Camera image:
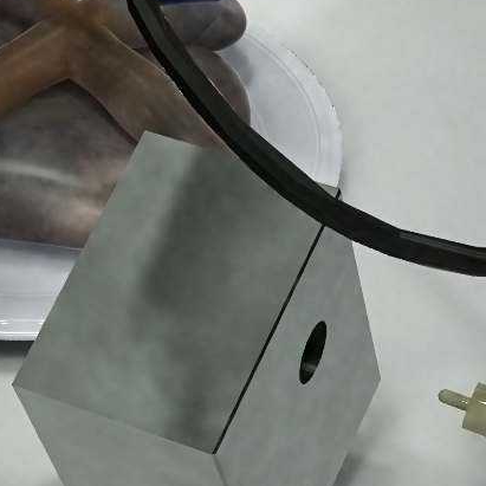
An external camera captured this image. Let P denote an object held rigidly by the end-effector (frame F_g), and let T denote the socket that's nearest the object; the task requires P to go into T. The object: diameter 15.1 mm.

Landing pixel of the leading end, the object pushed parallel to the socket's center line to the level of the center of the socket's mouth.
[314, 353]
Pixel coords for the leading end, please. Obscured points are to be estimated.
[438, 393]
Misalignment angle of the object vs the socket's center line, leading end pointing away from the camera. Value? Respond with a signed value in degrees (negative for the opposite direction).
-8
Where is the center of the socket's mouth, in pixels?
[313, 352]
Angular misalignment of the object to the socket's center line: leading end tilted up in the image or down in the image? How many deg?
2 degrees up
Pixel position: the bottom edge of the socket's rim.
[302, 384]
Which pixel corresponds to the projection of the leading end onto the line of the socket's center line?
[437, 393]
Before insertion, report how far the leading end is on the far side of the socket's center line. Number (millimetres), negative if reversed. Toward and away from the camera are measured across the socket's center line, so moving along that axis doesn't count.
0.8
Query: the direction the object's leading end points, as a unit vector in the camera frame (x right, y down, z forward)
[-0.91, -0.34, 0.24]
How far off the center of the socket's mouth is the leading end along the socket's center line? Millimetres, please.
31.6 mm
